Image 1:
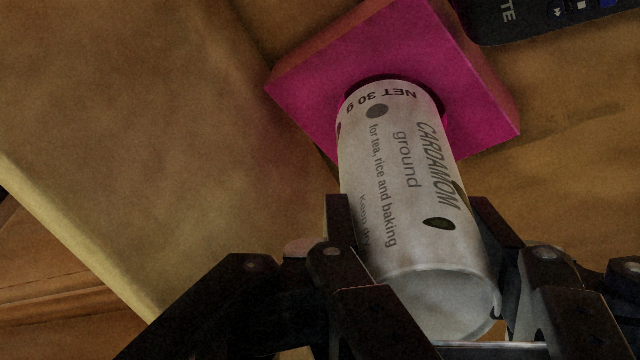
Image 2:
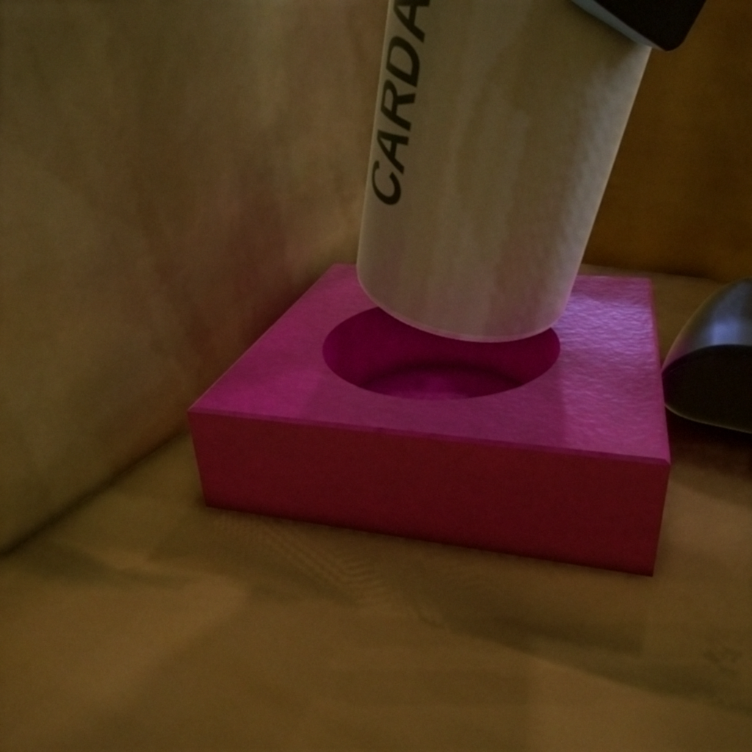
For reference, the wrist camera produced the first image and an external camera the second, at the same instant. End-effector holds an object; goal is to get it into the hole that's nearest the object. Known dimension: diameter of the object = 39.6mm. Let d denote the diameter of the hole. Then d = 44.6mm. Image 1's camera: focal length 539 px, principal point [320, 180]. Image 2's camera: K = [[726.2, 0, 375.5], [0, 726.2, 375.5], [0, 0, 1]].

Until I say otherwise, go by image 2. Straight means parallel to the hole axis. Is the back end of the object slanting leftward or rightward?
It slants rightward.

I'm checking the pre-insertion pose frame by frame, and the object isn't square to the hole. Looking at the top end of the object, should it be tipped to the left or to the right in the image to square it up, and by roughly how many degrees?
To the left, about 11°

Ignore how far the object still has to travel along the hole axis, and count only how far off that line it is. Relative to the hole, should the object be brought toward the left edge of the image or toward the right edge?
It should be brought toward the left edge.

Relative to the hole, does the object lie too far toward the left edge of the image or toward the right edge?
It lies too far toward the right edge.

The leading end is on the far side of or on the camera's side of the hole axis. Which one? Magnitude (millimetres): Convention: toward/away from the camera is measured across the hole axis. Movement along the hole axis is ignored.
Far side, 4.6 mm

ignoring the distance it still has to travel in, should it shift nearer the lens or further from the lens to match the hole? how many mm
nearer the lens, 4.6 mm

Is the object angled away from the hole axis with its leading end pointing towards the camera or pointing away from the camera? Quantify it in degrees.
Away, 8°

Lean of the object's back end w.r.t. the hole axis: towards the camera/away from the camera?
Towards

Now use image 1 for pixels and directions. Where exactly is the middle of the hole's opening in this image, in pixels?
[390, 120]

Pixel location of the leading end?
[386, 122]

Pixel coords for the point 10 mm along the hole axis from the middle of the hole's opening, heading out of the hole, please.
[387, 135]

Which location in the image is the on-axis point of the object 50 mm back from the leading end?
[404, 211]

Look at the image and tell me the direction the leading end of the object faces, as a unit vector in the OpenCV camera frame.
[-0.02, -0.65, 0.76]

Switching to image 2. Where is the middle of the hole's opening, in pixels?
[439, 341]

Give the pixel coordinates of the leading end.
[459, 285]

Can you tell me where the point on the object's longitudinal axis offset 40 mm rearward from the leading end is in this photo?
[509, 62]

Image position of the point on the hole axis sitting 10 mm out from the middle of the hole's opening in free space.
[438, 292]

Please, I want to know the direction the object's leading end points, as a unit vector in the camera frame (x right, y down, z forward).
[-0.13, 0.79, 0.60]

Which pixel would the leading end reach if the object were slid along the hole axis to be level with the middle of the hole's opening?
[459, 331]

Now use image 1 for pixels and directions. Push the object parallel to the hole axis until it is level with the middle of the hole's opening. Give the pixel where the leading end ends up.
[389, 108]

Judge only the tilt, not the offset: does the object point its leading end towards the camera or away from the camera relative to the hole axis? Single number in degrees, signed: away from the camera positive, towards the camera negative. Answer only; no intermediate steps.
5

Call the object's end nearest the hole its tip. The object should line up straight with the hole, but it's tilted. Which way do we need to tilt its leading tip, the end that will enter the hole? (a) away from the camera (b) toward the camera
b
